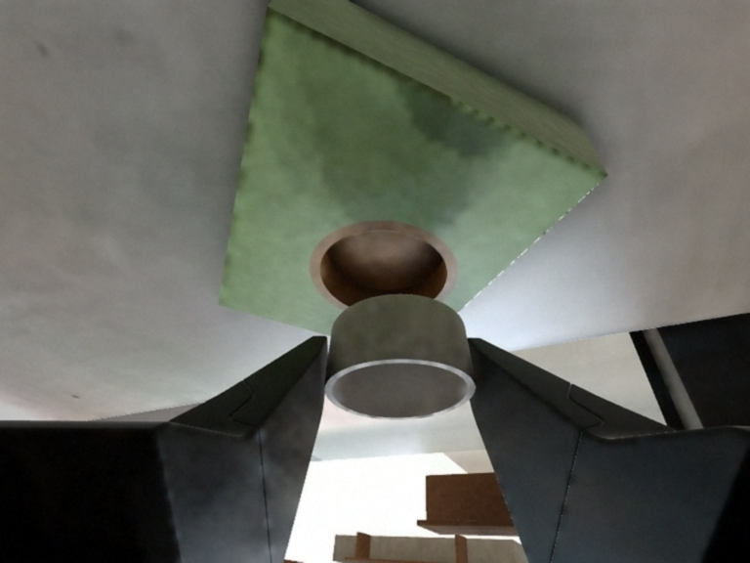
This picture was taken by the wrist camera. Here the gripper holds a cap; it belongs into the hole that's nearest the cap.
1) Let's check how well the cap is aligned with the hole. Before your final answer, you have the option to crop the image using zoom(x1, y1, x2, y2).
zoom(250, 130, 530, 410)
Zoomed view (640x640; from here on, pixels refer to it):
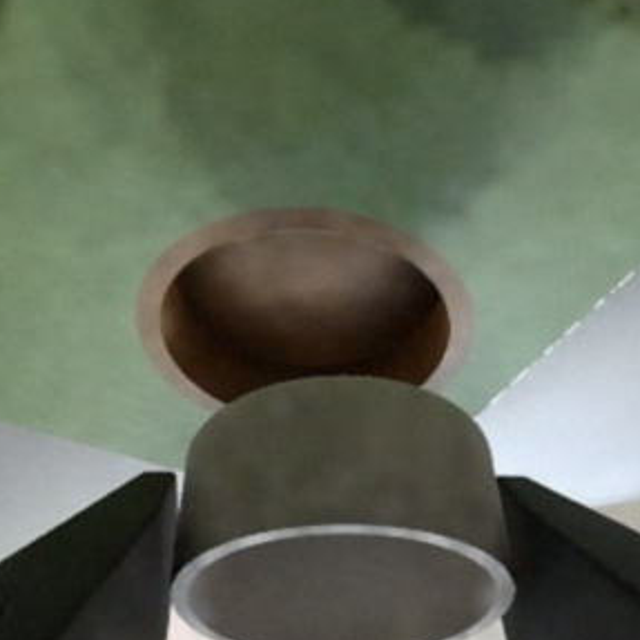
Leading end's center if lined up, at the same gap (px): [295, 454]
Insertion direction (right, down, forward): [0.08, -0.77, 0.63]
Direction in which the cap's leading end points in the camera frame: [0.02, -0.78, 0.62]
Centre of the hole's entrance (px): [304, 339]
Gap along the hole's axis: 19.2 mm
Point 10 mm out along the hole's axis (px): [299, 396]
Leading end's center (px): [337, 456]
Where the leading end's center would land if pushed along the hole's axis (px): [342, 340]
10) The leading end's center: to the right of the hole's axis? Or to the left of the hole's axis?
Right
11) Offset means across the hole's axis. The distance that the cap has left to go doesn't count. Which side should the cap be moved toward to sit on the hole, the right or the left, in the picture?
left
